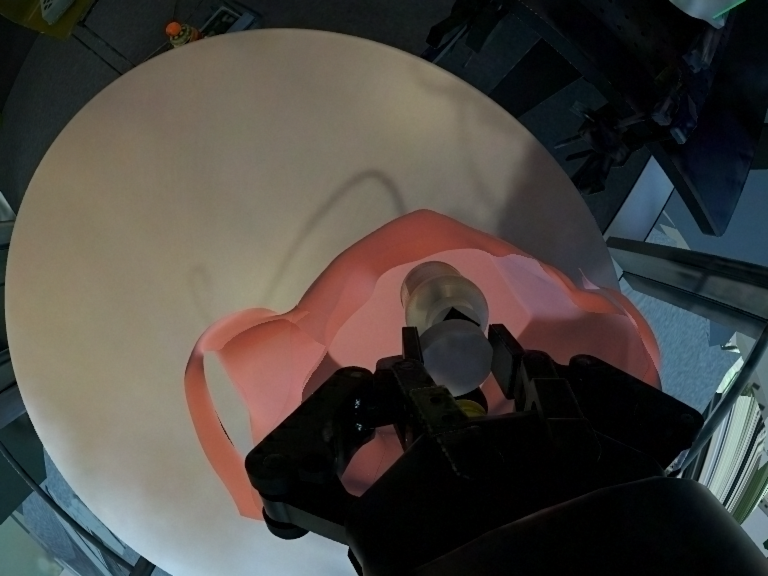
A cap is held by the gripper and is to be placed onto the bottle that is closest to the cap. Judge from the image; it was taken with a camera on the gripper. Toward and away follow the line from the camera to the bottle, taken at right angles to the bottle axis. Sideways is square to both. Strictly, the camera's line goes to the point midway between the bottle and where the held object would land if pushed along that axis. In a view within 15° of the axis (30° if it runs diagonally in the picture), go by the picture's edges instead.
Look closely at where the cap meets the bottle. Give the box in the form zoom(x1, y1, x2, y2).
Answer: zoom(360, 260, 510, 410)
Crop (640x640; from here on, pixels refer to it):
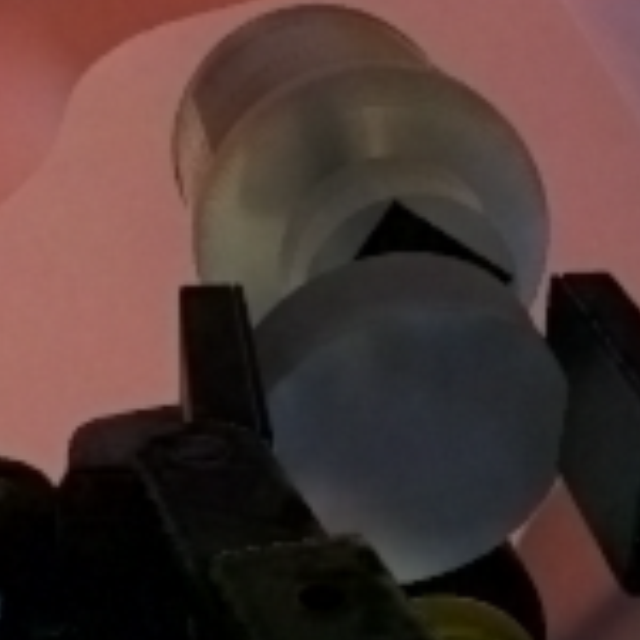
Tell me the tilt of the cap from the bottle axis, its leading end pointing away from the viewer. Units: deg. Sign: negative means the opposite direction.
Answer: -11
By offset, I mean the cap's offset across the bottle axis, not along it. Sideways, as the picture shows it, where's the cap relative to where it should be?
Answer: Too far left
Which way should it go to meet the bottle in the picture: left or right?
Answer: Right
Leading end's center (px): (385, 396)
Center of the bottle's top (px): (411, 301)
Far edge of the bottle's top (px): (458, 390)
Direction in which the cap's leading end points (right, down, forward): [-0.07, -0.40, 0.91]
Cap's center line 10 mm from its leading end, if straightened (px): (402, 431)
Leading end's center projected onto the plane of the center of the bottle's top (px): (347, 315)
